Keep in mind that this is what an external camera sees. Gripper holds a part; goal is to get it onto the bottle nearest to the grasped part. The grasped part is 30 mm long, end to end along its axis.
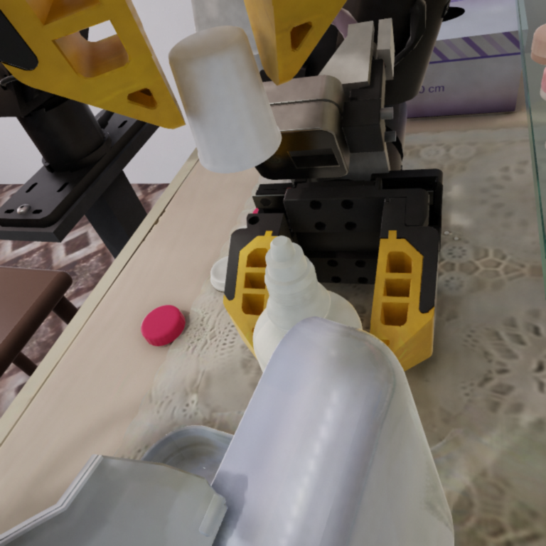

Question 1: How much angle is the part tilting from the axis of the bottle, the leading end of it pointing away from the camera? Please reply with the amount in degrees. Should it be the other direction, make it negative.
1
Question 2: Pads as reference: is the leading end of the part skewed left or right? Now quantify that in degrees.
0°
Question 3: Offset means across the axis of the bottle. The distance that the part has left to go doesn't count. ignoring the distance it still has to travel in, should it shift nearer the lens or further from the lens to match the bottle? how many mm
nearer the lens, 9 mm
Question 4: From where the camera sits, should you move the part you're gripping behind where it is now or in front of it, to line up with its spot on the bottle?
In front
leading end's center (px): [240, 148]
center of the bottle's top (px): [279, 240]
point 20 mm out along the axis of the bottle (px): [264, 190]
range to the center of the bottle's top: 14.7 cm
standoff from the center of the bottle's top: 31 mm
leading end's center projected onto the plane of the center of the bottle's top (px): [266, 227]
